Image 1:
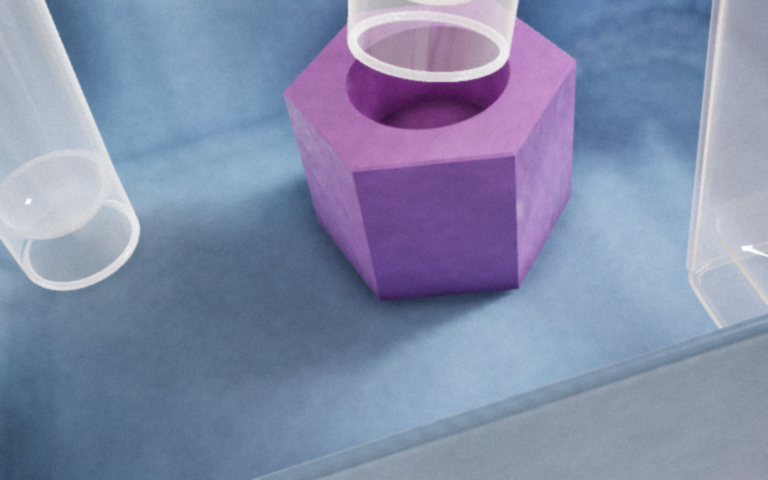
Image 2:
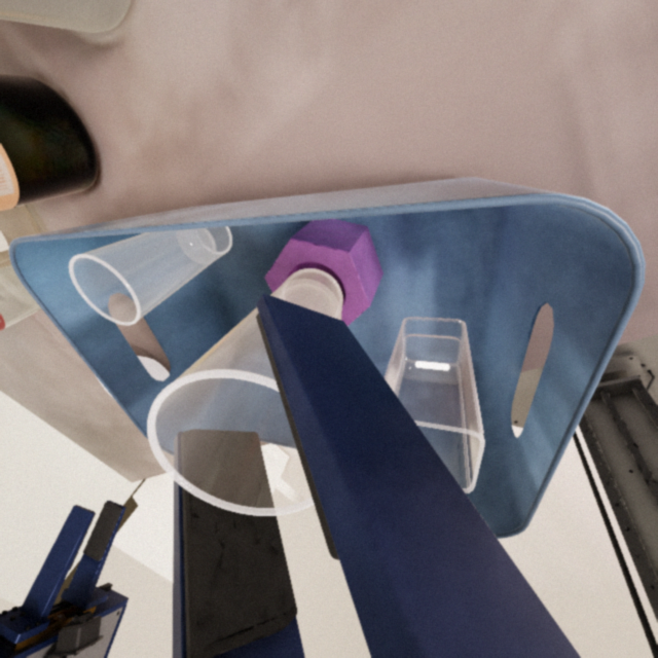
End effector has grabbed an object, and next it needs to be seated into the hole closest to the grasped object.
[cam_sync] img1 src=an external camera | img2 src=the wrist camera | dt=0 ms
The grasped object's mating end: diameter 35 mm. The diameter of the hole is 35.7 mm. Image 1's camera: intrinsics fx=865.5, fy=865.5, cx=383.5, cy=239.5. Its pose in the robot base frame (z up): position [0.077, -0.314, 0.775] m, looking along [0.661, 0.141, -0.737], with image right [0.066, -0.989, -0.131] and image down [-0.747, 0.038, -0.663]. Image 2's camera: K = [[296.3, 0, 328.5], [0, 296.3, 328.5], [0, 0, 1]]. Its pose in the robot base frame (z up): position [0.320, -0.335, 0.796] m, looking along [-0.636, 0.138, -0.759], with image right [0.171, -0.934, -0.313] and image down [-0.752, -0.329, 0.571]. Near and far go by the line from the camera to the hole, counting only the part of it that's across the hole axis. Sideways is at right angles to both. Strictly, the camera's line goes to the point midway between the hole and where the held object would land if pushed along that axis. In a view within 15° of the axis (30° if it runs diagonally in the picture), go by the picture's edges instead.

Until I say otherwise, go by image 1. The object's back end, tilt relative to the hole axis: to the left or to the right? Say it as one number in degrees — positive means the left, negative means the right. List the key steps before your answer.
Leading end at (428, 49)
10 mm back along its center line: (432, 3)
If it were straight, that would be at (423, 8)
The difference has a component of 9.4 px to the right
At about 4.95 px/mm, that's 9.4 / 4.95 = 1.9 mm
Its back end leans asin(1.9 / 10) = 11° that way, so its leading end points to the left
Answer: -11
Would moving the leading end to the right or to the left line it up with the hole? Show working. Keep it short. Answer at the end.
Leading end at (428, 49), hole at (427, 74)
Gap along the axis ≈ 6.8 mm
Pushed straight in, it lands at (430, 75)
Its miss has a component of 3.9 px to the right
Scale that way ≈ 4.63 px/mm
Offset = 3.9 / 4.63 = 0.8 mm
Answer: left
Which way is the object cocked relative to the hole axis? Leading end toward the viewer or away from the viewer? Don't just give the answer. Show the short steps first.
Leading end at (428, 49)
10 mm back along its center line: (432, 3)
If it were straight, that would be at (423, 8)
The difference has a component of 5.7 px away from the viewer
At about 2.77 px/mm, that's 5.7 / 2.77 = 2.1 mm
Its back end leans asin(2.1 / 10) = 12° that way, so its leading end points toward the viewer
Answer: toward
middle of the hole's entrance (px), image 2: (315, 291)
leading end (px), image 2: (312, 298)
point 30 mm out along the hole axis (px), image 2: (293, 321)
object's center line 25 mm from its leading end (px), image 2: (303, 316)
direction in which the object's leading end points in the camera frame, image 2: [0.11, -0.43, 0.89]
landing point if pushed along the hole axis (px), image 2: (316, 292)
